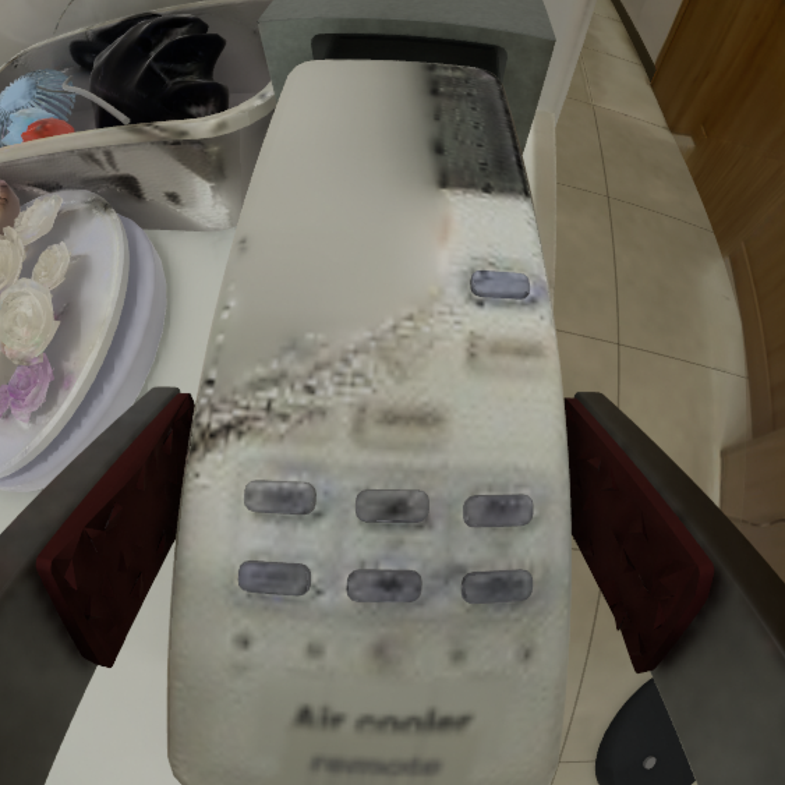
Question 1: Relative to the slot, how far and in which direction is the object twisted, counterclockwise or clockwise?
It's twisted 2° clockwise.

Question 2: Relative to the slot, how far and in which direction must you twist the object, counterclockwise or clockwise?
Twist it 2° counterclockwise.

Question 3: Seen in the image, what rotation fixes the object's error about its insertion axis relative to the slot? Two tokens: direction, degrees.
anticlockwise 2

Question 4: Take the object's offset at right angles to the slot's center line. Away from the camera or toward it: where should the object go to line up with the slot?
Away from it

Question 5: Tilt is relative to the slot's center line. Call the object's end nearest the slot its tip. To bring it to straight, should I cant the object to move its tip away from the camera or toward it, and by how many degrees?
Tip toward the camera, 3°

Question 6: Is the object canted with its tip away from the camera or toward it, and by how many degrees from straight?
Tip away from the camera, 3°

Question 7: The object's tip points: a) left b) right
a

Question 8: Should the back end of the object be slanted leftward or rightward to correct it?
It should be slanted leftward.

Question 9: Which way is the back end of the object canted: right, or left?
It's canted right.

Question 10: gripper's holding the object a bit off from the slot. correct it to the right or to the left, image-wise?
to the right
